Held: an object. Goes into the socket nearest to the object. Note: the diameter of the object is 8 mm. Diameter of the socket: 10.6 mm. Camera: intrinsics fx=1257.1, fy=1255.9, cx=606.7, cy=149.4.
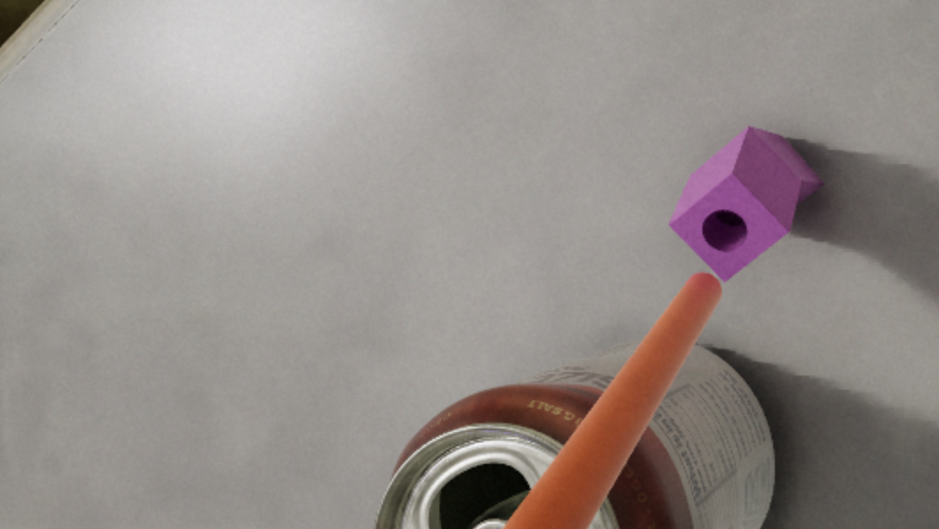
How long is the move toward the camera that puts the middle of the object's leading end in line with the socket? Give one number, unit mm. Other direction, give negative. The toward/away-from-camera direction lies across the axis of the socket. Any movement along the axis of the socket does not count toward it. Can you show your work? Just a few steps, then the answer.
Leading end at [703, 290], socket at [724, 230]
Gap along the axis ≈ 31.2 mm
Pushed straight in, it lands at [724, 229]
Its miss has a component of 0.7 px toward the camera
Scale that way ≈ 3.87 px/mm
Offset = 0.7 / 3.87 = 0.2 mm
Final answer: -0.2
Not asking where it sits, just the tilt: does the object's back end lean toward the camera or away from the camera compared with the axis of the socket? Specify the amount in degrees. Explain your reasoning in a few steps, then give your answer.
If it were straight, the object would be seen about 28° from end-on
It's seen about 15° from end-on
Its back end leans 28 - 15 = 13° toward the camera, so its leading end points away from the camera
Final answer: Toward, 13°
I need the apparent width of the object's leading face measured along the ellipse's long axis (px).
38 px
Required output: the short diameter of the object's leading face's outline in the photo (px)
37 px
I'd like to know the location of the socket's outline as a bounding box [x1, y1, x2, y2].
[702, 209, 747, 251]
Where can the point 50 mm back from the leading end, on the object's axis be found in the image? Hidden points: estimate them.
[662, 353]
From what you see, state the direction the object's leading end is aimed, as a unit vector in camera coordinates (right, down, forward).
[0.22, -0.11, 0.97]
